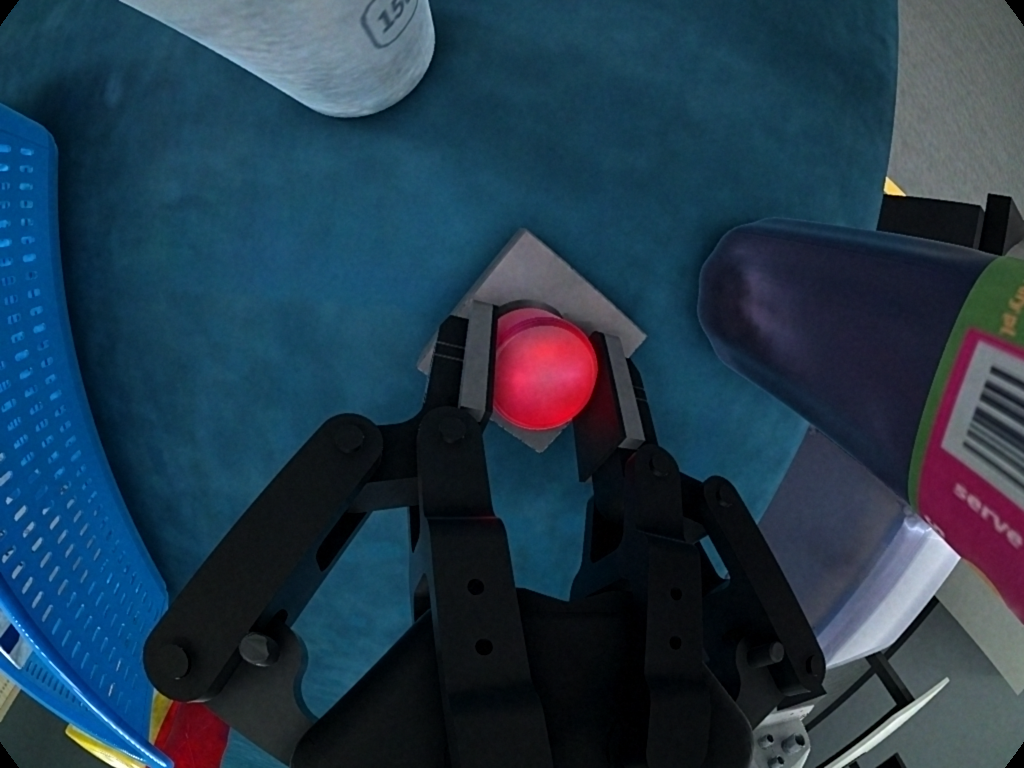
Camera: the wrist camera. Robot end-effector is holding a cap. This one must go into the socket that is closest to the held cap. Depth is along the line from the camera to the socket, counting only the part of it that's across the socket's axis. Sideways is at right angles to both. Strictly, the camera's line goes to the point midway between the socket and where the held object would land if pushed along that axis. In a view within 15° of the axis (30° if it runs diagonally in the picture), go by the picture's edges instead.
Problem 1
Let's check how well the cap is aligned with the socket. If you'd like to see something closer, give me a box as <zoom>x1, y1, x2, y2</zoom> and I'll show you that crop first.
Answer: <zoom>430, 250, 610, 430</zoom>
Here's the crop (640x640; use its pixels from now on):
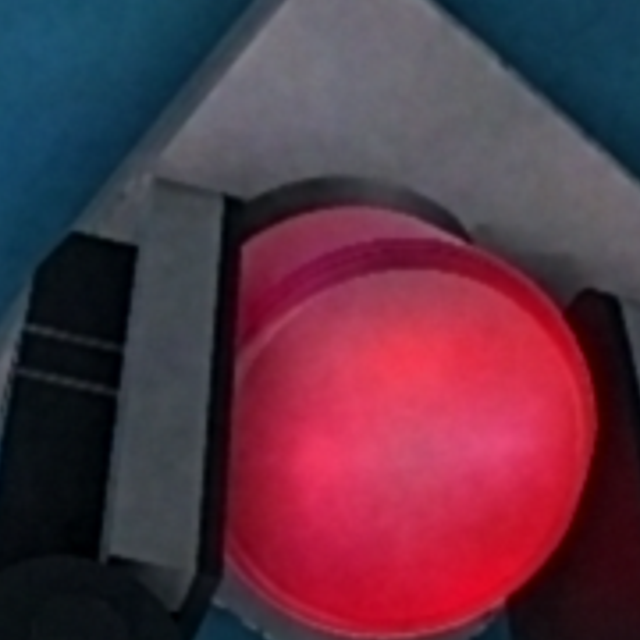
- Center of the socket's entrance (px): (337, 353)
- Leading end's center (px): (349, 387)
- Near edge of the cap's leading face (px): (283, 221)
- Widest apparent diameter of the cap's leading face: 360 px
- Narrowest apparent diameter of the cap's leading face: 341 px
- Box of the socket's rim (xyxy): [156, 175, 514, 518]
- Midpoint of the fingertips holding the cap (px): (381, 379)
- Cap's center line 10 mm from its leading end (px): (377, 417)
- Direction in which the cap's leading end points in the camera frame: [-0.17, -0.29, 0.94]
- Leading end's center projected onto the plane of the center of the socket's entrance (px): (336, 352)
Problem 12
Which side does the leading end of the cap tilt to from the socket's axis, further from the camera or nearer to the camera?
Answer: Further
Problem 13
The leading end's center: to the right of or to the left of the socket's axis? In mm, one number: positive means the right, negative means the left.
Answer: -0.1
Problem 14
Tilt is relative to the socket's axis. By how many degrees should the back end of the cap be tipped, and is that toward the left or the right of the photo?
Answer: 6.5°, toward the left.
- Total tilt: 7.0°
